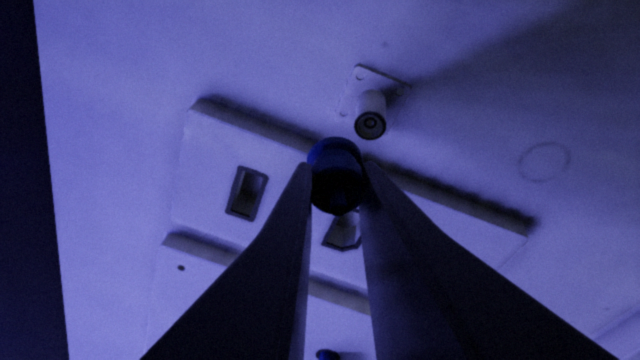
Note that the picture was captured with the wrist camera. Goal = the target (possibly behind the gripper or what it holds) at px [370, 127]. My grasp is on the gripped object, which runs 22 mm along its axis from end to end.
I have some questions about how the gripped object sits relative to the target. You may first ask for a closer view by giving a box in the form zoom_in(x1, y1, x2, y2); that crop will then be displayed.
zoom_in(240, 70, 430, 260)
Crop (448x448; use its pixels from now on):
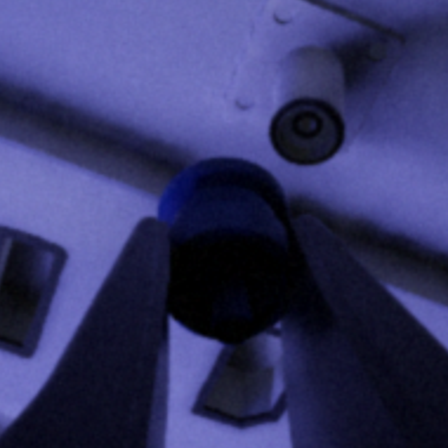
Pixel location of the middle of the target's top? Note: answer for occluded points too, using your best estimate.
[306, 134]
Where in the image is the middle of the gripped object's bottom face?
[222, 213]
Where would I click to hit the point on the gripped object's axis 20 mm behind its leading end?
[235, 321]
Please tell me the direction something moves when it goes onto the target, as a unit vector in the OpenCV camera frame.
[0.13, -0.58, 0.80]
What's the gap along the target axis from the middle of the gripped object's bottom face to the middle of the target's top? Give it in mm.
6.1 mm
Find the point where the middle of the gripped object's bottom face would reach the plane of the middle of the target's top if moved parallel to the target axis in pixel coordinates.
[228, 185]
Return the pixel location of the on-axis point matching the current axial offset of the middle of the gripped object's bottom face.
[305, 161]
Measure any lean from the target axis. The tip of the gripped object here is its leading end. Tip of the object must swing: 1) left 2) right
2
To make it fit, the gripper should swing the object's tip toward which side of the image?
Right
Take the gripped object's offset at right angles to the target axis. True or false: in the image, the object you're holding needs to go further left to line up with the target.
False
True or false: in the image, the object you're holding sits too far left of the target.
True
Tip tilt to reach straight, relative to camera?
4° toward the camera.
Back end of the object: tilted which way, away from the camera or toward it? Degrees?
Toward the camera, 4°
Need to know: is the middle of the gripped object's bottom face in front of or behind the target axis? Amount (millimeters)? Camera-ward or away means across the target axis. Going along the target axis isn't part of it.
behind, 7.8 mm
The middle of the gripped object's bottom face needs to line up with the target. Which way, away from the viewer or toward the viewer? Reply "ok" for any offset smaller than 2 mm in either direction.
toward
